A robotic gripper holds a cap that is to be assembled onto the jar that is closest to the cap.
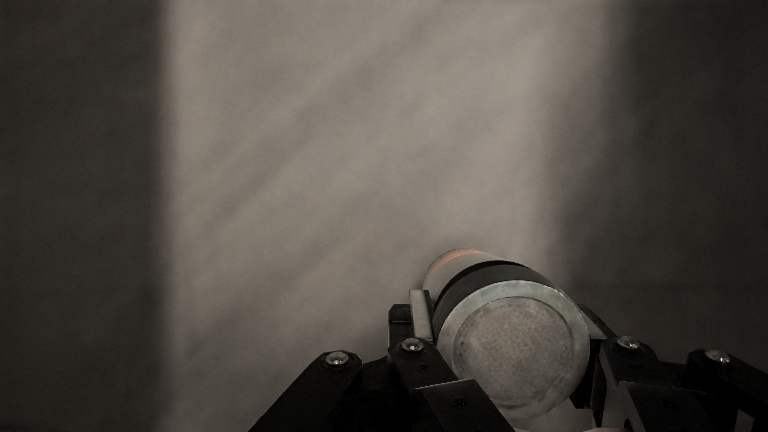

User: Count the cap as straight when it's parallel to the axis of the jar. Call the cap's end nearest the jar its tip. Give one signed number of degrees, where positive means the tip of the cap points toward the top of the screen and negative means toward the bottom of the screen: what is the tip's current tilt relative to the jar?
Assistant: 14
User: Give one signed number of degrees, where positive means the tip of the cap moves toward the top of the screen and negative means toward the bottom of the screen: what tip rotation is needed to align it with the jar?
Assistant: -14
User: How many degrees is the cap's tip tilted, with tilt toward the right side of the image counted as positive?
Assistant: -3°
